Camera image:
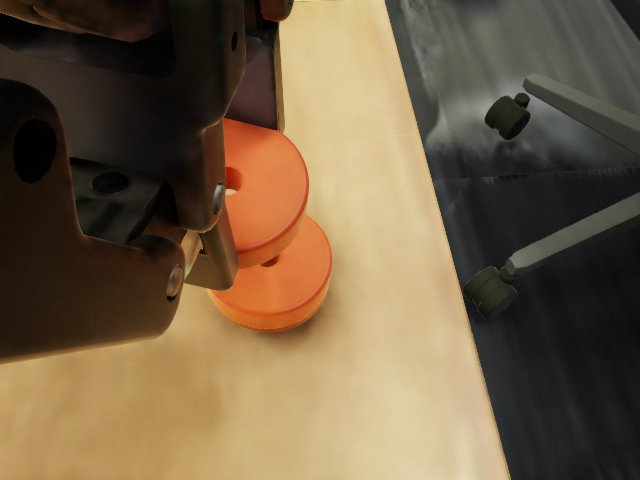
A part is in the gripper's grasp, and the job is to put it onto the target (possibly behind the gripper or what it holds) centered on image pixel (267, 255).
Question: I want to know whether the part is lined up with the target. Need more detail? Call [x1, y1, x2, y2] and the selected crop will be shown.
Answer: [0, 60, 380, 440]
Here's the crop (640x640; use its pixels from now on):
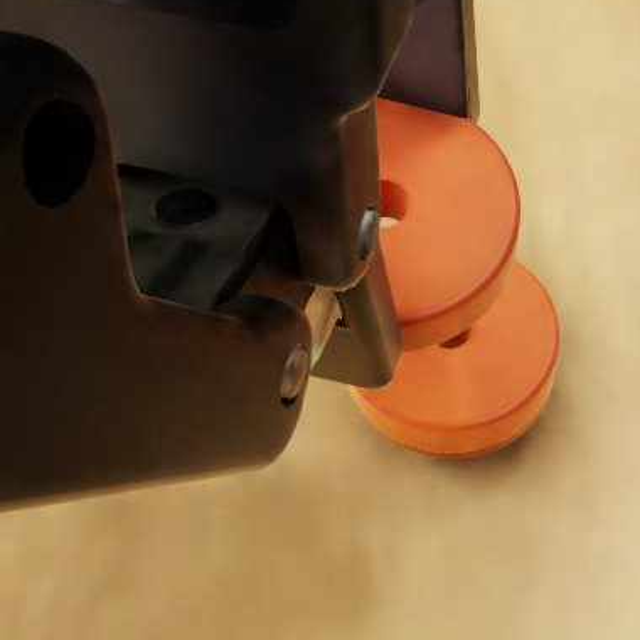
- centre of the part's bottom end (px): [387, 239]
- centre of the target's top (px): [450, 329]
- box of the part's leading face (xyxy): [256, 132, 516, 357]
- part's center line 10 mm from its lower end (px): [384, 201]
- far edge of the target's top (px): [442, 239]
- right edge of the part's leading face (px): [515, 232]
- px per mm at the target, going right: 6.0
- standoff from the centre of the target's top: 30.3 mm
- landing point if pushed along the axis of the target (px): [399, 345]
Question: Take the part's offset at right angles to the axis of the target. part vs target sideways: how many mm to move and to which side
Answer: 8.6 mm, right
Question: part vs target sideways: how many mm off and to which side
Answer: 8.6 mm, left
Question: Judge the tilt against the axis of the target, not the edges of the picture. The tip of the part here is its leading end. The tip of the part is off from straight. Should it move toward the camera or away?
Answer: toward
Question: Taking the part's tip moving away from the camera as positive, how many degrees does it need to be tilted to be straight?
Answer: -6°
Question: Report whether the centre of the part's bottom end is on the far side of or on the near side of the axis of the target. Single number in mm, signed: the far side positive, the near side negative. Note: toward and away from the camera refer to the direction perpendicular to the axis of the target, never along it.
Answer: -2.3
